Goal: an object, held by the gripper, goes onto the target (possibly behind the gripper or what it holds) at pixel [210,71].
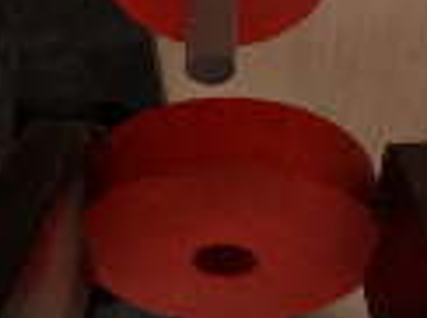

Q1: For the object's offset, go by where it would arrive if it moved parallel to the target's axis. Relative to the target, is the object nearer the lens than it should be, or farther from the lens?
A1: Farther

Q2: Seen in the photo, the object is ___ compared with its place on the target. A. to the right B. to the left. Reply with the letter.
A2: A

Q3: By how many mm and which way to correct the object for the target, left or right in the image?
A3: 3 mm left

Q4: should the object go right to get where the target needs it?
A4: no

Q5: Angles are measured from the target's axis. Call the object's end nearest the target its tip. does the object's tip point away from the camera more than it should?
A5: yes

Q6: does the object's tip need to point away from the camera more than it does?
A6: no

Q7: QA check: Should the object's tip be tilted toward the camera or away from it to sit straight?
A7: The tip should be tilted 5° toward the camera.
